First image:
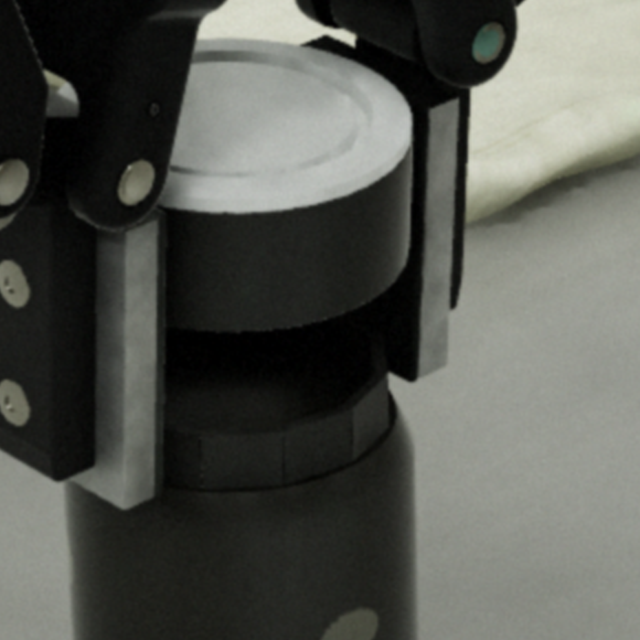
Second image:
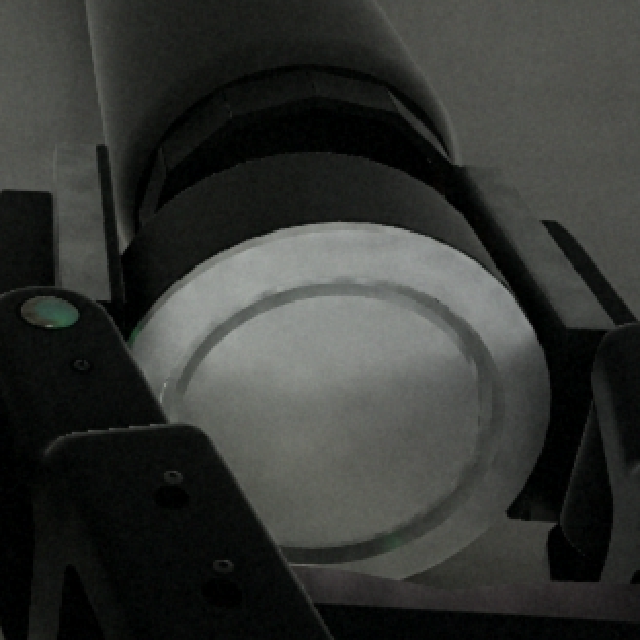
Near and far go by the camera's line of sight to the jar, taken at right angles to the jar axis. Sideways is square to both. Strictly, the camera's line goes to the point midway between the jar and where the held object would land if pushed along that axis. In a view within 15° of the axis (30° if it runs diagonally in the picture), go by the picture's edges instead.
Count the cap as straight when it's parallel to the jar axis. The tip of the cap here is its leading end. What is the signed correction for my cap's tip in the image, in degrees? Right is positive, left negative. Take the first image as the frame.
3°
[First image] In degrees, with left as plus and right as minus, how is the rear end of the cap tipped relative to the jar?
-3°
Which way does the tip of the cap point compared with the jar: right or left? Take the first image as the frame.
Left
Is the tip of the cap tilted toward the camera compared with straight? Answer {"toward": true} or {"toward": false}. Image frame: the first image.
{"toward": false}
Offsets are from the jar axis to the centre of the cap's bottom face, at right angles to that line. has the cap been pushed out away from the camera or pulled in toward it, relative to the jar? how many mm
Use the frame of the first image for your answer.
pushed out away from the camera, 4 mm
